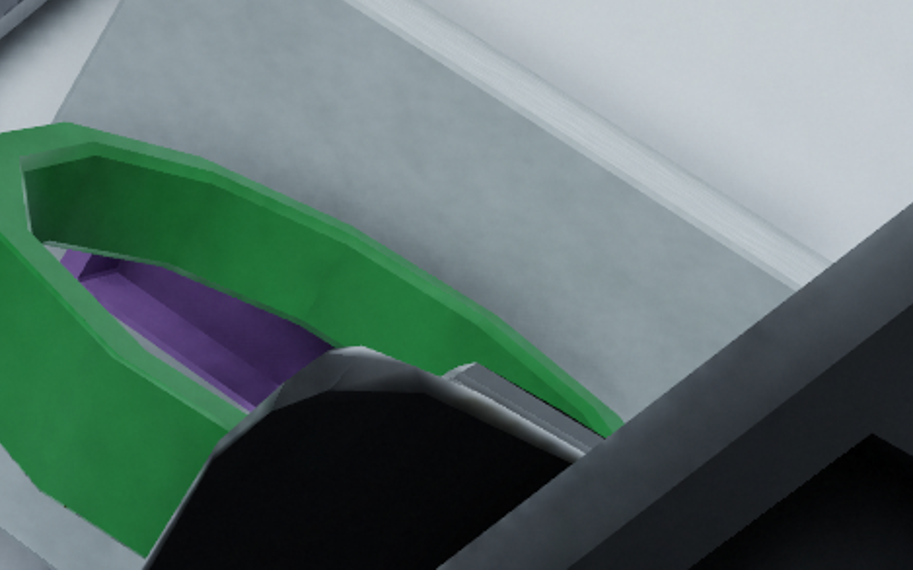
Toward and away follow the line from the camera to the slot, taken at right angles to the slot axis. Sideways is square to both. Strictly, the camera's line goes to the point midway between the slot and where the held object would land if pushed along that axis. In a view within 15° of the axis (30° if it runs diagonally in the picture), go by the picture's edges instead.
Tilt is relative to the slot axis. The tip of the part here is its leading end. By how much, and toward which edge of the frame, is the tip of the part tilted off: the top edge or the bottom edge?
4° toward the top edge

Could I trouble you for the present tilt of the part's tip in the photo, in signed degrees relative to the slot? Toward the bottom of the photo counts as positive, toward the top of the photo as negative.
-4°

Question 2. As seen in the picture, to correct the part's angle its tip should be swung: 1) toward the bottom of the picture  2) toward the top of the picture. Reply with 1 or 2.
1

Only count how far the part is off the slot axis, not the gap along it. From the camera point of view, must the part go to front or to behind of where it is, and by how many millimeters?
To behind, 15.1 mm

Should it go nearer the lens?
No

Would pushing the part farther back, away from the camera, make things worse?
No

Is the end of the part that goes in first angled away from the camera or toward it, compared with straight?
away

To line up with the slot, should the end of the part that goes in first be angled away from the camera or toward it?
toward

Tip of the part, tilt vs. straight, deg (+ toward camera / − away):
-3°
